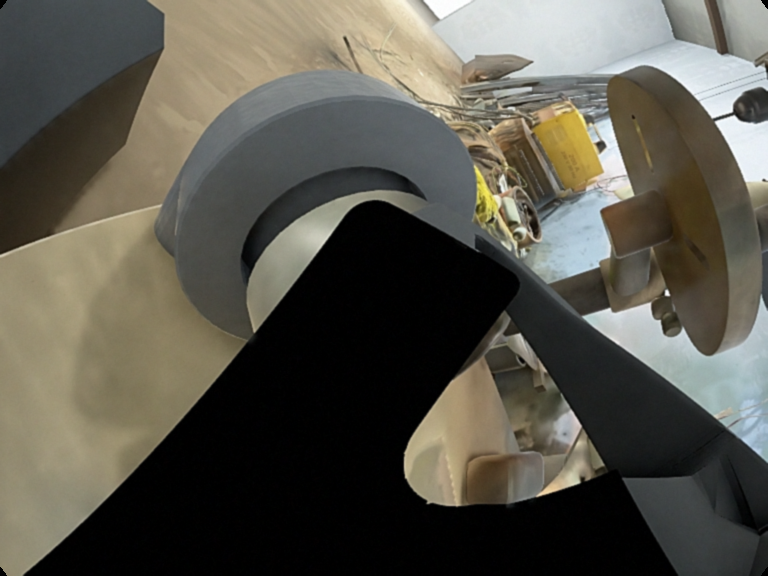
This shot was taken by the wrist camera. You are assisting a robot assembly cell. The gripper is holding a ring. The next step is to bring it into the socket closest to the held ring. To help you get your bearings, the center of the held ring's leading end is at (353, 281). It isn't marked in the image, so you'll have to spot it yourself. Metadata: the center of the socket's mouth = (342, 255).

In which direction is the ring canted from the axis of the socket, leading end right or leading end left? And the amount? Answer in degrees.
left, 1.7 degrees
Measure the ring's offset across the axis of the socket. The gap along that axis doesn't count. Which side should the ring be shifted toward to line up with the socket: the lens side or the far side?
the far side
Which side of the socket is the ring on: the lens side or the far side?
the lens side
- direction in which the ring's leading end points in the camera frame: [-0.43, -0.73, 0.53]
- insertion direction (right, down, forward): [-0.40, -0.74, 0.54]
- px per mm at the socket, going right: 3.5
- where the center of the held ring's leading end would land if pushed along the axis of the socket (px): (339, 250)
